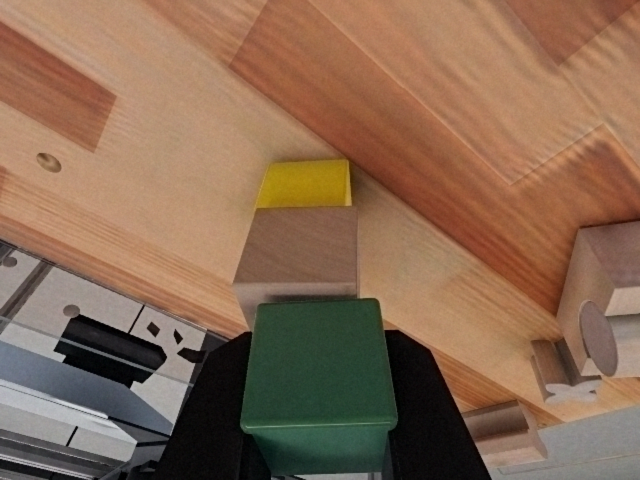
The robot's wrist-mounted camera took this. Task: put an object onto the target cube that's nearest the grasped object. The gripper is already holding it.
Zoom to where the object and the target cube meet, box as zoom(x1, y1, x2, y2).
zoom(180, 170, 490, 480)
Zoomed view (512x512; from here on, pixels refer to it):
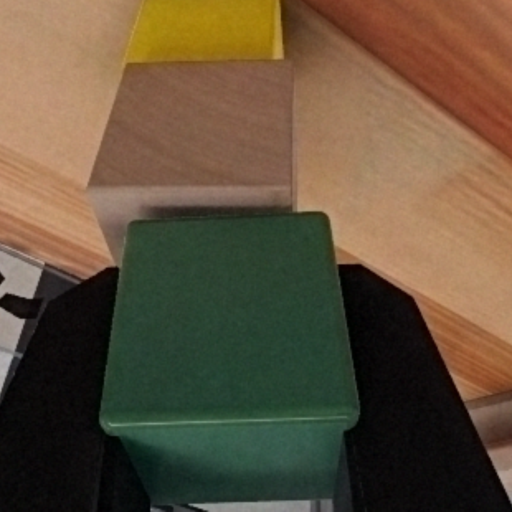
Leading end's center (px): (233, 269)
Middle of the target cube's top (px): (199, 250)
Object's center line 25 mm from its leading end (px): (235, 439)
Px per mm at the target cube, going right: 6.4
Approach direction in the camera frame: [0.08, -0.70, 0.71]
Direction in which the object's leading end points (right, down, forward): [-0.01, -0.68, 0.73]
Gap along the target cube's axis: 1.7 mm
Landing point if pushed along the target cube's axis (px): (233, 260)
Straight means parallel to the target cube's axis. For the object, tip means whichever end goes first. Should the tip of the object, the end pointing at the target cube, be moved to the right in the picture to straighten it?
Yes
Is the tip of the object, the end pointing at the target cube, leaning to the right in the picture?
No
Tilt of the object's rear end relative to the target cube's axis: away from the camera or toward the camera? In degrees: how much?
Toward, 2°
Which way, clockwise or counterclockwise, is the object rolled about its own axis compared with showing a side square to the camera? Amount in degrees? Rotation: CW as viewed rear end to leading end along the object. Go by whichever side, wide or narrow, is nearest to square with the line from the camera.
Counterclockwise, 3°
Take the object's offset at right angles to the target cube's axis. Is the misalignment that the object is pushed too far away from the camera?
Yes
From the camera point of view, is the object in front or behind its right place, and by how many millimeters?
Behind, 1.8 mm
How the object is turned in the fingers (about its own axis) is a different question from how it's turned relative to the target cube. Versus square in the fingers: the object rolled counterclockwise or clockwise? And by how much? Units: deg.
0°
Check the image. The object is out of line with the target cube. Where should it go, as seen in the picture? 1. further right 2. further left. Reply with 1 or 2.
2
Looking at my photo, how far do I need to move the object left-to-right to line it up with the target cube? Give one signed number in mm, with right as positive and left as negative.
-5.6 mm
